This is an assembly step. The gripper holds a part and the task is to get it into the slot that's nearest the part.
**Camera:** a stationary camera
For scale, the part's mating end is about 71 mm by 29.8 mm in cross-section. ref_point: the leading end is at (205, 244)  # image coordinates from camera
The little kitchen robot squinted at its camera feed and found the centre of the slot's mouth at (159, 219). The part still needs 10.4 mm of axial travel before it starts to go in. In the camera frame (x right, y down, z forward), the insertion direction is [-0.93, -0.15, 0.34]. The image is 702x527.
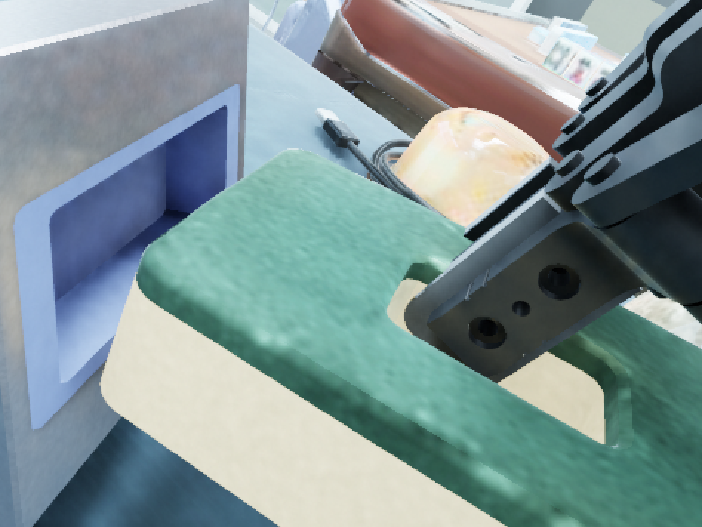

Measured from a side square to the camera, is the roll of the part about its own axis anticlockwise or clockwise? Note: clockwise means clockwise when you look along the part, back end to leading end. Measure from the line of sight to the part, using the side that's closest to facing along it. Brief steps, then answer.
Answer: Across its leading end, its midline runs from (185, 299) to (227, 183)
Square to the camera, that would run from (168, 308) to (241, 181)
So it's rolled about 34° anticlockwise
So: Anticlockwise
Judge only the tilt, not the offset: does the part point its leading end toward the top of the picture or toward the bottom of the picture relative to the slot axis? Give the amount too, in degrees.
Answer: Up, 18°
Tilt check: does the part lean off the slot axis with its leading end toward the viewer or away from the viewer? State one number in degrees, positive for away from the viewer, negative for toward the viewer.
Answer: -4
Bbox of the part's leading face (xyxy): [92, 142, 289, 381]
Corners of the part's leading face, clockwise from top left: (134, 245), (289, 142), (249, 243), (92, 381)
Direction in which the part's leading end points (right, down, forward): [-0.84, -0.45, 0.29]
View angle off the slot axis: 65°
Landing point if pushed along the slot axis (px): (159, 235)
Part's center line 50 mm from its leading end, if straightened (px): (462, 295)
